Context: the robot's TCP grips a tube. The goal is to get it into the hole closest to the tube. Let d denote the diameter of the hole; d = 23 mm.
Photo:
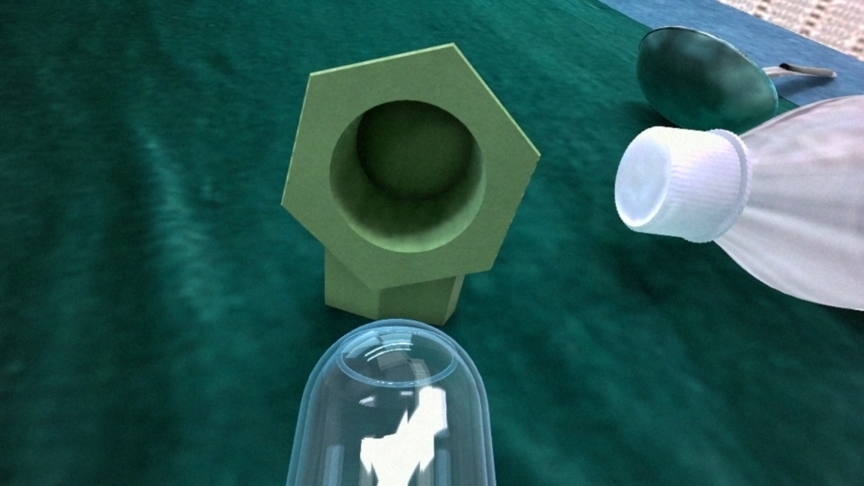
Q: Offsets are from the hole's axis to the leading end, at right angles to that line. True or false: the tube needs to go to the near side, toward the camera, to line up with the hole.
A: True

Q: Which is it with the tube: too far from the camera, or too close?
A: Too far from the camera, 12 mm.

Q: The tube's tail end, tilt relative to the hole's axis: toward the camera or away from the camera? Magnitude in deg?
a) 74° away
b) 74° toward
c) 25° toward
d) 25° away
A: d

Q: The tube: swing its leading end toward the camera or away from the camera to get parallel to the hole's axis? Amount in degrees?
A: away, 25°

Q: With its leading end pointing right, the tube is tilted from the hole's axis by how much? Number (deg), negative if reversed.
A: -5

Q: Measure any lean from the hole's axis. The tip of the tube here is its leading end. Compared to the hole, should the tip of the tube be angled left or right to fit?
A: Right.

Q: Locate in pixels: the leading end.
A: (398, 331)

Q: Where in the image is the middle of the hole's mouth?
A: (407, 181)

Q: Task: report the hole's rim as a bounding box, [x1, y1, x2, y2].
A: [329, 99, 486, 252]

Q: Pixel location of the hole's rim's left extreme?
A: (329, 169)

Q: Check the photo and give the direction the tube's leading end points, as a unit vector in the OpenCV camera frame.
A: [-0.01, -0.75, 0.66]

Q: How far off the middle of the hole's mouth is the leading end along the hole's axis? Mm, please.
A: 21 mm

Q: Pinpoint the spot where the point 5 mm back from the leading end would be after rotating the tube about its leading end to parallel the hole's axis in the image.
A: (395, 358)

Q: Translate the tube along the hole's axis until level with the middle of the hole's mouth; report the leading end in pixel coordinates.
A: (407, 255)

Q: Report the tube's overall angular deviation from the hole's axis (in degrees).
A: 25°
